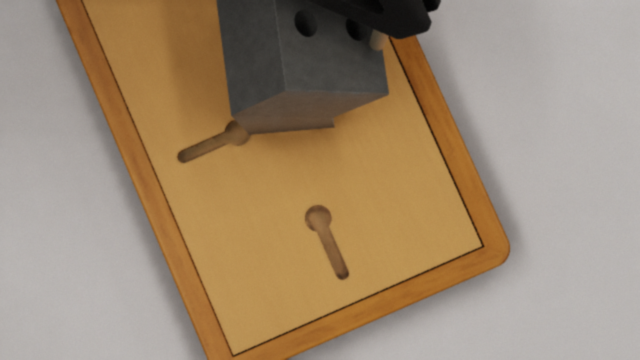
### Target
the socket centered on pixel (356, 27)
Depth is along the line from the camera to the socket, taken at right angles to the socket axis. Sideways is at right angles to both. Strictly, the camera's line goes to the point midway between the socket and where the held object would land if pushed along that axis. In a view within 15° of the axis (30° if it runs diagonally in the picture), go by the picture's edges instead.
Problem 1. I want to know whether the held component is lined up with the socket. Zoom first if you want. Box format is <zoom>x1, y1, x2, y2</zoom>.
<zoom>310, 0, 430, 120</zoom>
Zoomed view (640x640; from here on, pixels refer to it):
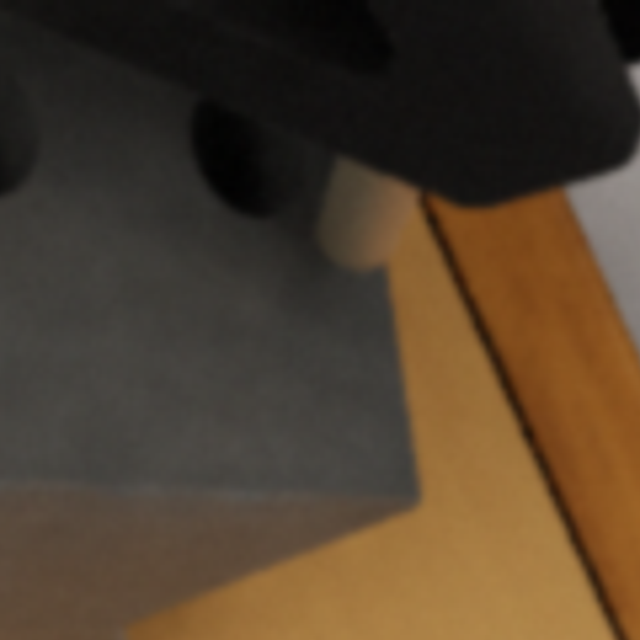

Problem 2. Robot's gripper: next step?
Swing the held component's tail end 24° down in the image and 18° away from the camera, pivoting on its leading end. Shift the held component 7.9 mm up in the image and 1.7 mm toward the camera. Then push it straight in.
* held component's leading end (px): (355, 237)
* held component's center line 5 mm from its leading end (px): (371, 194)
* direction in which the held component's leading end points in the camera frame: [-0.16, 0.43, 0.89]
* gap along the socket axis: 3.6 mm
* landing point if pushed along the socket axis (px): (319, 254)
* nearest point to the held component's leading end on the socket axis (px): (284, 131)
